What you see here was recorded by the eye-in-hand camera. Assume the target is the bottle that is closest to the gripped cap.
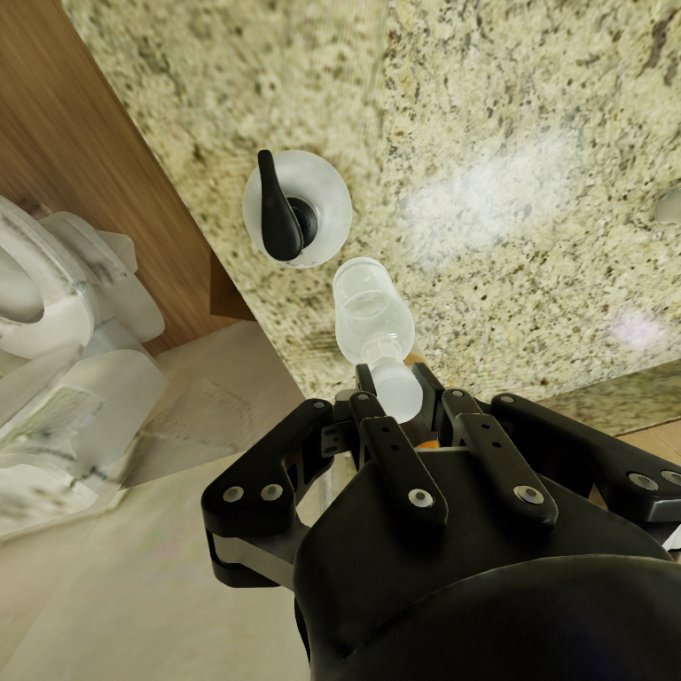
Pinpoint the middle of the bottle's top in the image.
x=385, y=369
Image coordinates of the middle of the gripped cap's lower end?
x=389, y=384
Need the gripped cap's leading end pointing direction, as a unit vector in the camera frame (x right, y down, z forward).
[-0.04, -0.32, 0.95]
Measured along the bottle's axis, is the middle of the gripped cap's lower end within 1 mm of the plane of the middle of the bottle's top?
no
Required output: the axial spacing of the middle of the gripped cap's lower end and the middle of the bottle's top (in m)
0.0164
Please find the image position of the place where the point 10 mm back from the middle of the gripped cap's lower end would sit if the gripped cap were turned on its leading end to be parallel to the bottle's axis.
x=393, y=396
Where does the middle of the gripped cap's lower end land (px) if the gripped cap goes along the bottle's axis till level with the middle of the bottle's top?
x=384, y=367
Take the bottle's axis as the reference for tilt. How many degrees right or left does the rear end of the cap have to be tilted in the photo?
4° left.
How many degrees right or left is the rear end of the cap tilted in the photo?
4° right.
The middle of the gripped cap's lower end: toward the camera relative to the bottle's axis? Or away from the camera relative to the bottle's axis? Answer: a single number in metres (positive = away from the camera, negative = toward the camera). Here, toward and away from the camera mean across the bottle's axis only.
-0.0018
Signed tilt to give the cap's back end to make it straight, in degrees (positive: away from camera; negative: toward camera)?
+12°
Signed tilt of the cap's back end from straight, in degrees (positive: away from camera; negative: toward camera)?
-12°
